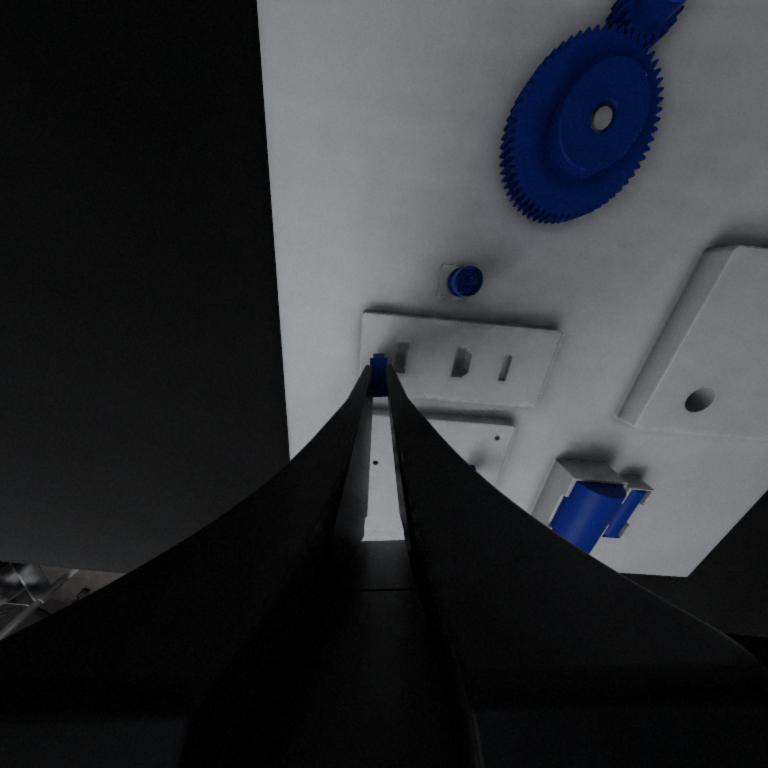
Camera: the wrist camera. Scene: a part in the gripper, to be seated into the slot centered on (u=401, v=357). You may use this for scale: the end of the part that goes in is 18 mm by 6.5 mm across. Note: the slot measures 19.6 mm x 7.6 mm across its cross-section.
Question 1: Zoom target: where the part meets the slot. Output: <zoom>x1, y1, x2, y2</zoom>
<zoom>330, 310, 430, 410</zoom>
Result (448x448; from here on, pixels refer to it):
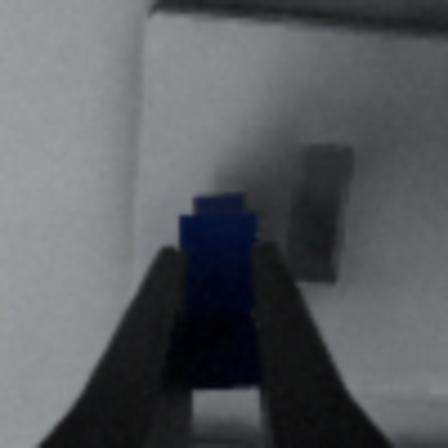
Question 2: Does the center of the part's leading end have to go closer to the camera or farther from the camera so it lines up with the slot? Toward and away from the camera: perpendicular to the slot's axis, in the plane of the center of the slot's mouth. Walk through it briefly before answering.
Leading end at (223, 256), slot at (319, 214)
Gap along the axis ≈ 2.5 mm
Pushed straight in, it lands at (223, 251)
Its miss has a component of 29.7 px farther from the camera
Scale that way ≈ 7.07 px/mm
Offset = 29.7 / 7.07 = 4.2 mm
=> Closer
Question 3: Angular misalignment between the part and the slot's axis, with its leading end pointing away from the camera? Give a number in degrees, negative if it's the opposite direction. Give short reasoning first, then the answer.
If it were straight, the part would be seen about 18° from end-on
It's seen about 25° from end-on
Its rear end leans 25 - 18 = 7° farther from the camera, so its leading end points closer to the camera
=> -7
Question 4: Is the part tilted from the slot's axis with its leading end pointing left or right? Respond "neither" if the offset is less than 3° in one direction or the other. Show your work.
Leading end at (223, 256)
20 mm back along its center line: (222, 328)
If it were straight, that would be at (219, 309)
The difference has a component of 1.9 px right
At about 8.48 px/mm, that's 1.9 / 8.48 = 0.2 mm
Its rear end leans asin(0.2 / 20) = 1° that way, so its leading end points left
=> neither
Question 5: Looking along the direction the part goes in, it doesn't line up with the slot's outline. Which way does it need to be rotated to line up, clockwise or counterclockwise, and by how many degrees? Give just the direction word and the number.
clockwise 8
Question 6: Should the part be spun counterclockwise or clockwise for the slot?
Clockwise
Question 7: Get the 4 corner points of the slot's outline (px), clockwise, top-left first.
(299, 140), (356, 145), (338, 285), (283, 280)
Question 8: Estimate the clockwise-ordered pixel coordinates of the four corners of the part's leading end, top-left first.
(194, 195), (243, 193), (250, 314), (203, 316)
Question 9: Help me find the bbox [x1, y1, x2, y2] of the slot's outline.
[283, 140, 356, 285]
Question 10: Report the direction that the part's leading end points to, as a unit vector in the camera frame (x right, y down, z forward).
[-0.01, -0.48, 0.87]
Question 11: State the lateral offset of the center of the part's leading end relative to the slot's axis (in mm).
14.0
